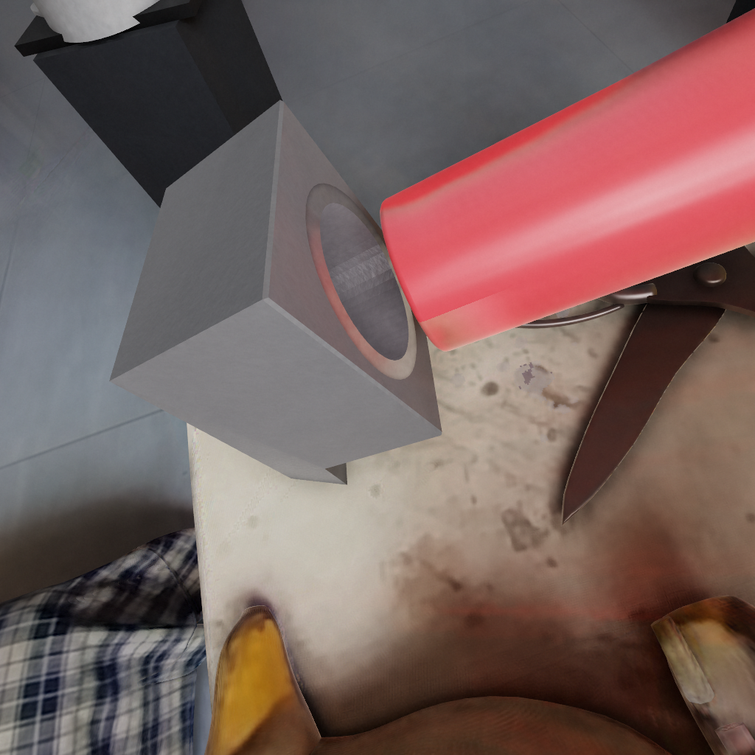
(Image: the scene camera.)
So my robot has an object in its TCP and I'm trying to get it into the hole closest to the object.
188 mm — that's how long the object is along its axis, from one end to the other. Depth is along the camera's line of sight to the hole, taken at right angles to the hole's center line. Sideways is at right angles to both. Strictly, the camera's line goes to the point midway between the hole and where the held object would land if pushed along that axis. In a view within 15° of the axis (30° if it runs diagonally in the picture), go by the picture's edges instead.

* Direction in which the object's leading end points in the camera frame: [-0.88, 0.33, 0.34]
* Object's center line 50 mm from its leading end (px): (652, 171)
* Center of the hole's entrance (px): (370, 282)
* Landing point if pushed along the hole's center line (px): (379, 295)
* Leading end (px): (415, 278)
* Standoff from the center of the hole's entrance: 9.8 mm
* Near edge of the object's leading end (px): (399, 288)

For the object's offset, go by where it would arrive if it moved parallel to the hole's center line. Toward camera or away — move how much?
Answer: 1.5 mm toward the camera.
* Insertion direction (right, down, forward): [-0.85, 0.32, 0.41]

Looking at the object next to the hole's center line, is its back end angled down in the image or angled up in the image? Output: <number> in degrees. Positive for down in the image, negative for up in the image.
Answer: 1

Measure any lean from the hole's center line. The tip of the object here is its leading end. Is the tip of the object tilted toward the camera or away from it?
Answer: toward

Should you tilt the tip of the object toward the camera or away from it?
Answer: away
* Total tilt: 4 deg
